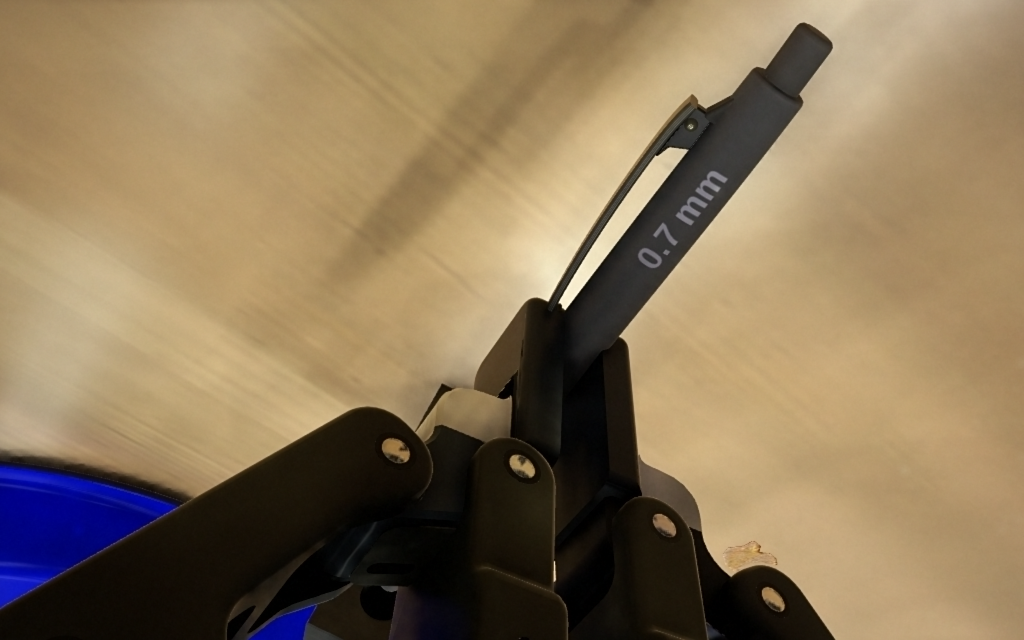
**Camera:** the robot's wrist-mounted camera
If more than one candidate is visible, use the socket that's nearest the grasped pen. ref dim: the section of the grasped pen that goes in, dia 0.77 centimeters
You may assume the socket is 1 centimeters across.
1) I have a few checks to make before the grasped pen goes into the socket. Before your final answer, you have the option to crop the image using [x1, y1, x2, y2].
[320, 540, 420, 640]
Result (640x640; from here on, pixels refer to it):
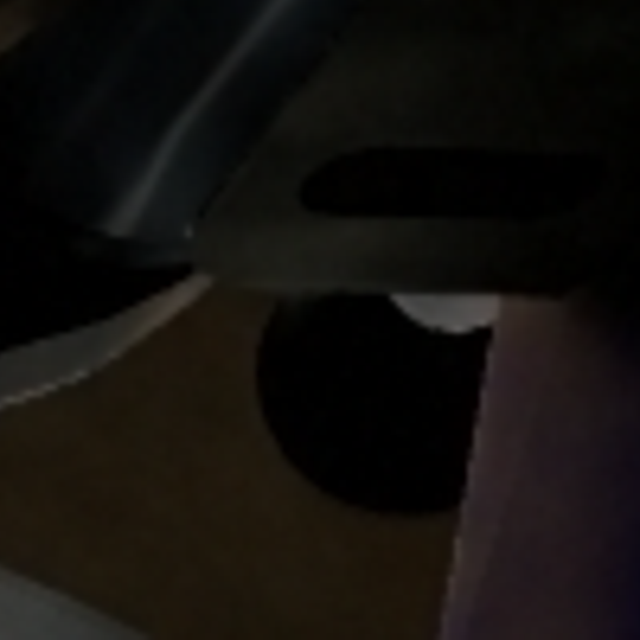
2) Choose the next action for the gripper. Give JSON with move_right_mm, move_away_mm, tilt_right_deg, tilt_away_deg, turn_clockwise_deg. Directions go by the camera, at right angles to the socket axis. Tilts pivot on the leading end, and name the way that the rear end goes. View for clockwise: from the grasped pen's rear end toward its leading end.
{"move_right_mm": -0.1, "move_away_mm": 0.1, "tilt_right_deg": -15, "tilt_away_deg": -15, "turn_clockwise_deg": 0}
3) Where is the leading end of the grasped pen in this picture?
(434, 285)
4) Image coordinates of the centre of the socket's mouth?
(404, 373)
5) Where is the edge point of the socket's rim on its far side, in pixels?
(444, 242)
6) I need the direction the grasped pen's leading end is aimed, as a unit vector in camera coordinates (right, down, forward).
[-0.50, 0.71, 0.50]
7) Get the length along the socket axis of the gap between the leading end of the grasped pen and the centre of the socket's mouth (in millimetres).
6.8
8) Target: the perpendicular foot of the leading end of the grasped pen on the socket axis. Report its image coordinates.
(431, 283)
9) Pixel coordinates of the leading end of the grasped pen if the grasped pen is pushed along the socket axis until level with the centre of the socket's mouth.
(407, 376)
